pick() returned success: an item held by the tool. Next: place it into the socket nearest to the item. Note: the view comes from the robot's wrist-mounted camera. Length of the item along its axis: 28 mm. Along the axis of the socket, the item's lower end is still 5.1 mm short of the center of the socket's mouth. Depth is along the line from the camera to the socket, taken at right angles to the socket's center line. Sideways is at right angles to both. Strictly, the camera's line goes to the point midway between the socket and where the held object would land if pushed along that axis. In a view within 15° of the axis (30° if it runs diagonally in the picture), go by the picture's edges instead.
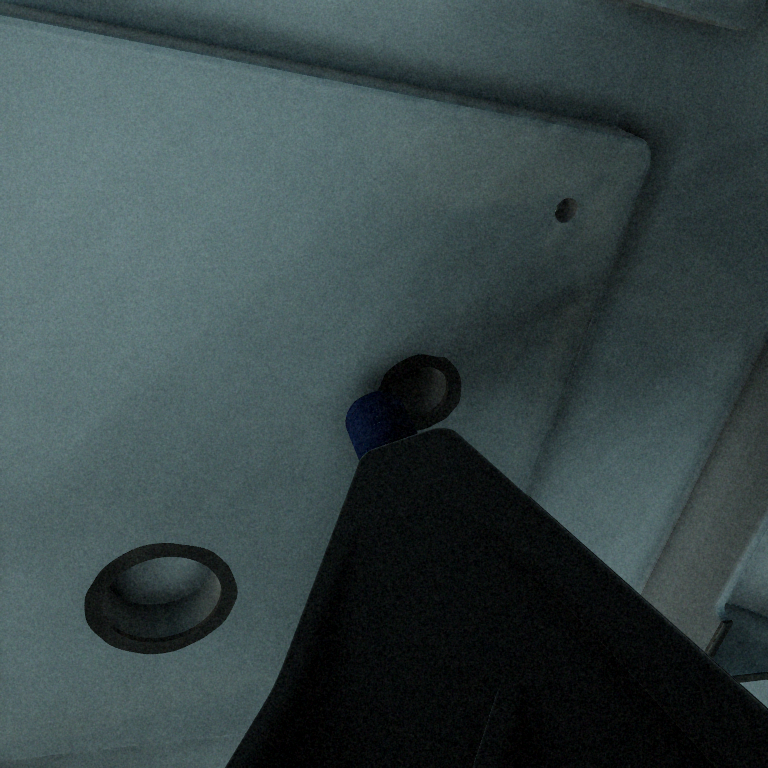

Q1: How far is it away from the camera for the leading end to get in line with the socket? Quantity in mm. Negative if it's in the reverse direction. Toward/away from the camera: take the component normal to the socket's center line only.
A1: +4.8

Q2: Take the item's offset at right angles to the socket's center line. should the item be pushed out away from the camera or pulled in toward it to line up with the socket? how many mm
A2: pushed out away from the camera, 4.8 mm

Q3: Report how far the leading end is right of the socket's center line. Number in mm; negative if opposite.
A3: -6.8

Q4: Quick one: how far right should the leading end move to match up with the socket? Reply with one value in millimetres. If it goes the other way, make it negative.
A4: +6.8

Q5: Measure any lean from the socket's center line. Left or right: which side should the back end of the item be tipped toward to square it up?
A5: Right

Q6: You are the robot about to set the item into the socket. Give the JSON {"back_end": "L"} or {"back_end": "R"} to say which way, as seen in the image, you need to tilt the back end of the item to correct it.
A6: {"back_end": "R"}

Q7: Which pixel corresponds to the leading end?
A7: (374, 415)

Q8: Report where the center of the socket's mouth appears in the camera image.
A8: (419, 394)

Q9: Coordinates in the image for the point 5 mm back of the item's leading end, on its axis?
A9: (383, 436)

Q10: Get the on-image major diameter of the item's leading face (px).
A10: 62 px

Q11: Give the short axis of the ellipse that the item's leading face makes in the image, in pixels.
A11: 49 px

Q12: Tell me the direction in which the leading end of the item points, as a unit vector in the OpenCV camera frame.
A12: [-0.25, -0.52, 0.82]

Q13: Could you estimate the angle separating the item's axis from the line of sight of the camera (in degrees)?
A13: 37°

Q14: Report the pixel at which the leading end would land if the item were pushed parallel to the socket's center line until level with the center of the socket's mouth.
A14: (363, 395)

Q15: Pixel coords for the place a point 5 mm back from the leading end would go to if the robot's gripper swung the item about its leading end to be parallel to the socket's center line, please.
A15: (385, 435)

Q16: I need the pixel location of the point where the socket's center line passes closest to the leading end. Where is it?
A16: (431, 413)
